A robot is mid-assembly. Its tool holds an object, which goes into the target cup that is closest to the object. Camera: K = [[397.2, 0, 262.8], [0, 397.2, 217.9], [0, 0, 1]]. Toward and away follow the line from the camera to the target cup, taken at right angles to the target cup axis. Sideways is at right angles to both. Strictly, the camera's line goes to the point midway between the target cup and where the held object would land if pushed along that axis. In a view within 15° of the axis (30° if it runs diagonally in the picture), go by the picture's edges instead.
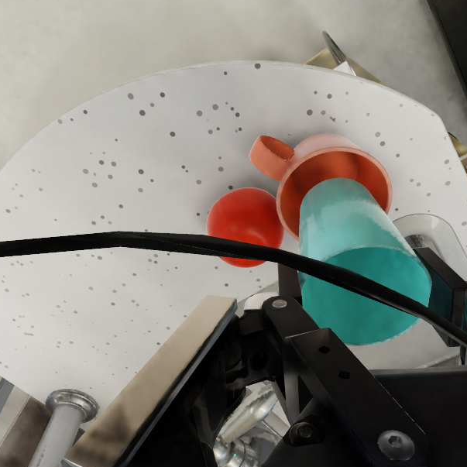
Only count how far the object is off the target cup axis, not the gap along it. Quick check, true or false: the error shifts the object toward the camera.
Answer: False
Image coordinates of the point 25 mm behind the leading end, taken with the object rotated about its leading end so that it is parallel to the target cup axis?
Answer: (345, 237)
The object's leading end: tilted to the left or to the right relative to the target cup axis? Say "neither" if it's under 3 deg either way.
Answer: neither
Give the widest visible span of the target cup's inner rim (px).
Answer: 109
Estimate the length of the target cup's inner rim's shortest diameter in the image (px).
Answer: 93
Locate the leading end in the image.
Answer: (336, 210)
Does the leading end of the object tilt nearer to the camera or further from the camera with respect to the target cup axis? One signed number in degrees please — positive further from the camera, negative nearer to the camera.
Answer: -1
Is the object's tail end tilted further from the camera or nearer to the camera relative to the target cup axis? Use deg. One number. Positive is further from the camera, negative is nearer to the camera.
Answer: 1
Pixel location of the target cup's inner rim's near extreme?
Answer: (318, 154)
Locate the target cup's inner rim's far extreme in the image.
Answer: (347, 244)
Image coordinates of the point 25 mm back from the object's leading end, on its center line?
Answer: (344, 237)
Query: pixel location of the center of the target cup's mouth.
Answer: (334, 202)
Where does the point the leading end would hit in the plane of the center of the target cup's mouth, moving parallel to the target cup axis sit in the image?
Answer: (335, 208)
